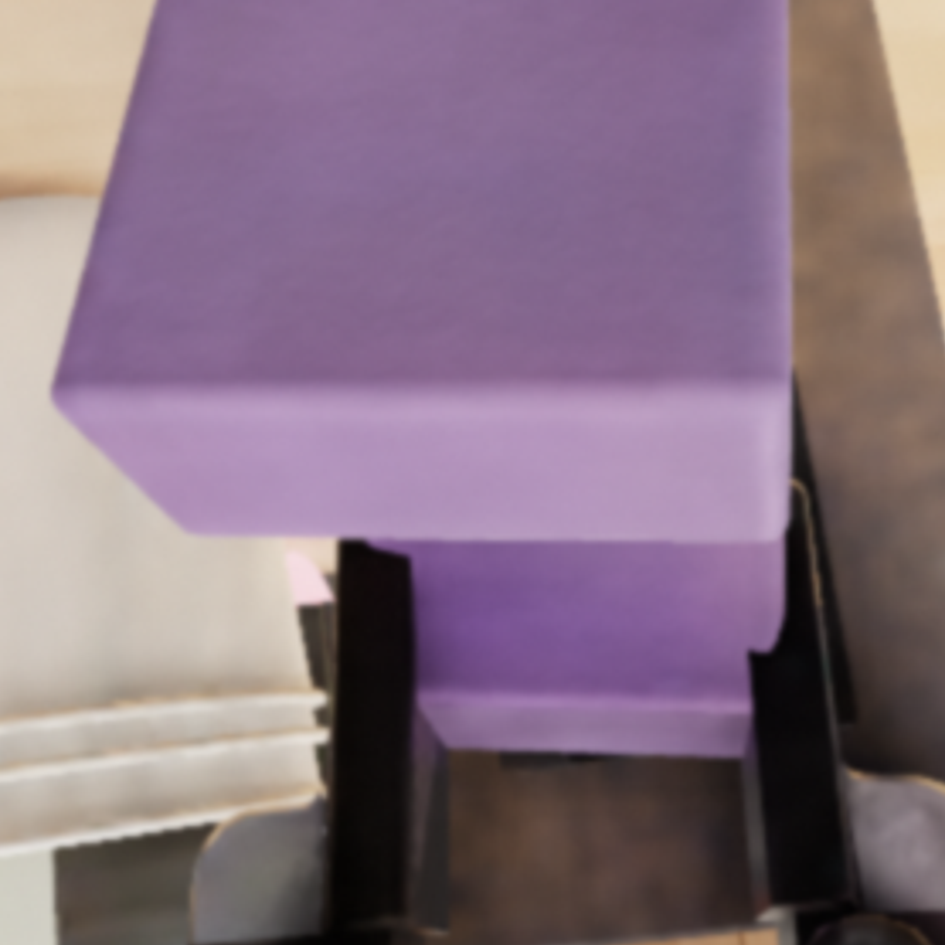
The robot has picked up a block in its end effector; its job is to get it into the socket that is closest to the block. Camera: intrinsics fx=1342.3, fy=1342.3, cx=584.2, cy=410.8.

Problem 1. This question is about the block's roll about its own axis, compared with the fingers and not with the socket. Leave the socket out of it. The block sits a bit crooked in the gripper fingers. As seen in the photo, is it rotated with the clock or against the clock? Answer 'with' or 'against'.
with

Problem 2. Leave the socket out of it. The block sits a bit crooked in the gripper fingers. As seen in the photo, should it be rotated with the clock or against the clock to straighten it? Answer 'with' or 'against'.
against

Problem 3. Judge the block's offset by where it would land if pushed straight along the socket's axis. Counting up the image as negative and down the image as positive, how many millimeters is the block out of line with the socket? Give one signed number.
+1.1 mm

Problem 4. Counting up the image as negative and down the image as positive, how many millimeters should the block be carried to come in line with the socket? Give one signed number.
-1.1 mm

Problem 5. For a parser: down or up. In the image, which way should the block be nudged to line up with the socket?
up

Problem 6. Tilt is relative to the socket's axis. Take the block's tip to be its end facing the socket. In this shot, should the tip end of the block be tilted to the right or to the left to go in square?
It should be tilted to the right.

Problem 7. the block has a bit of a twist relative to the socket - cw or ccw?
cw

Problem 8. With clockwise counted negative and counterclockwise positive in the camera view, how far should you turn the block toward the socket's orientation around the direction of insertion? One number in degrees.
+9°

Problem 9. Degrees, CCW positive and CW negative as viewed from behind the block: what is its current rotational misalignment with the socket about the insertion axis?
-9°

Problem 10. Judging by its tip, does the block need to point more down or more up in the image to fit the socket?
up

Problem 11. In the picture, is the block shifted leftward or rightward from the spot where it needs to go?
It's shifted leftward.

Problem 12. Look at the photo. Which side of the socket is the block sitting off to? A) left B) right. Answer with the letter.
A
